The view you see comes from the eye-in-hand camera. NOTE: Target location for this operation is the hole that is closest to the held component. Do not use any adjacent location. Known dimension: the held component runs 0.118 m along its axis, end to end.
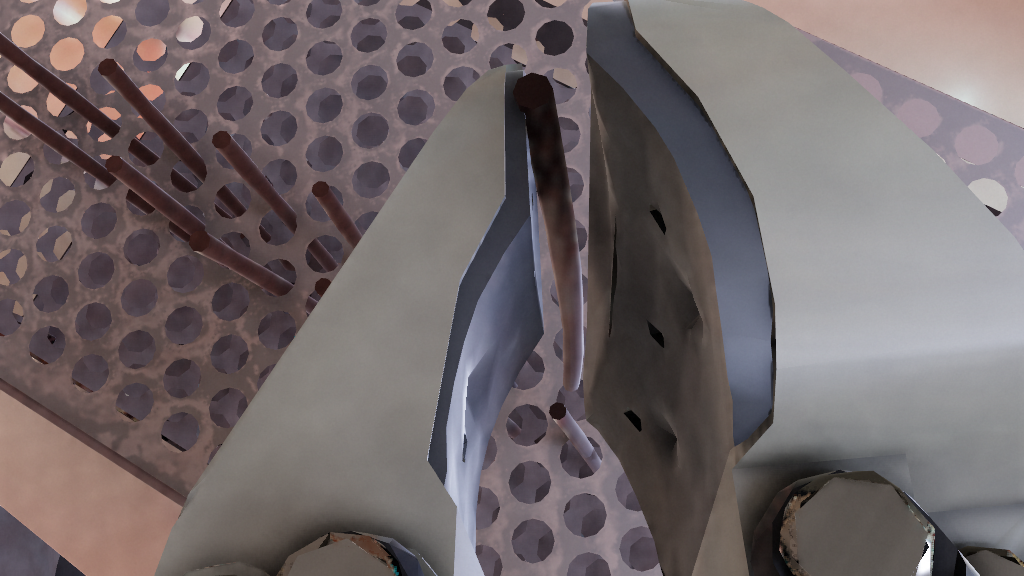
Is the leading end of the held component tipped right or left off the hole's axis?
left
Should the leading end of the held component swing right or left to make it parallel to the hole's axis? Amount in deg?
right, 4°
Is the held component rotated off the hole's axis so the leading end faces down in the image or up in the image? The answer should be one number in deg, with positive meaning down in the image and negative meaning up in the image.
1
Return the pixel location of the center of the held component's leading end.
x=571, y=383
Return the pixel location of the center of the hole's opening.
x=577, y=399
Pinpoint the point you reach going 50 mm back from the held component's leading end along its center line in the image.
x=562, y=311
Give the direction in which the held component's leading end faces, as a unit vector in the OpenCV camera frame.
[0.07, 0.27, 0.96]
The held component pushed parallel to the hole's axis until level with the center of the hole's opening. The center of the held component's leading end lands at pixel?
x=580, y=401
